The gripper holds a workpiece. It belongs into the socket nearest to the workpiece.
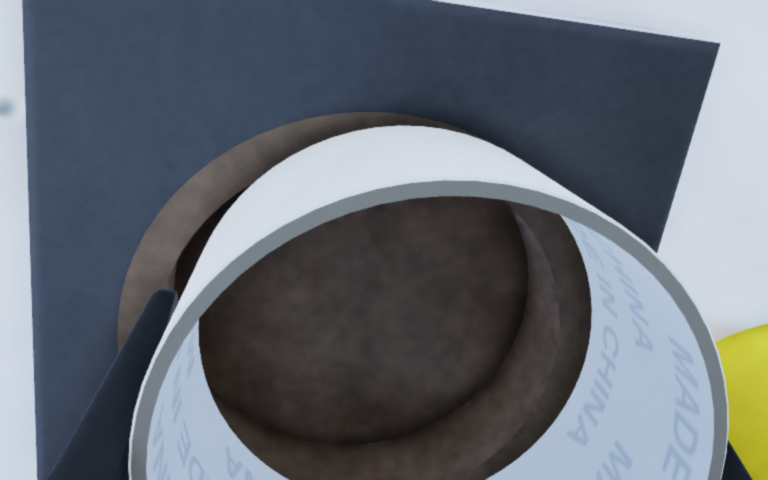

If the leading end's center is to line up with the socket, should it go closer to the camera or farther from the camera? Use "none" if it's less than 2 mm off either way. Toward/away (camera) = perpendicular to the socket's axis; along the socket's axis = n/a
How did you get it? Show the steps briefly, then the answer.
Leading end at (399, 335), socket at (364, 347)
Gap along the axis ≈ 7.7 mm
Pushed straight in, it lands at (394, 316)
Its miss has a component of 23.9 px closer to the camera
Scale that way ≈ 4.29 px/mm
Offset = 23.9 / 4.29 = 5.6 mm
Answer: Farther
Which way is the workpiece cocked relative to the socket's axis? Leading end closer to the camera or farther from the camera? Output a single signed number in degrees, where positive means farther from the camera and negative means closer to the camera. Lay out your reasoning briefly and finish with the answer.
Leading end at (399, 335)
30 mm back along its center line: (422, 415)
If it were straight, that would be at (425, 430)
The difference has a component of 15.1 px closer to the camera
At about 5.34 px/mm, that's 15.1 / 5.34 = 2.8 mm
Its tail end leans asin(2.8 / 30) = 5° that way, so its leading end points farther from the camera
Answer: 5
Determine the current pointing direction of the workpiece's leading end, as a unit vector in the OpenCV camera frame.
[-0.10, -0.28, 0.95]
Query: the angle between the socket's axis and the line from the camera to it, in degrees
31°
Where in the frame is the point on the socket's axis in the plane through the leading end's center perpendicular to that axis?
(367, 367)
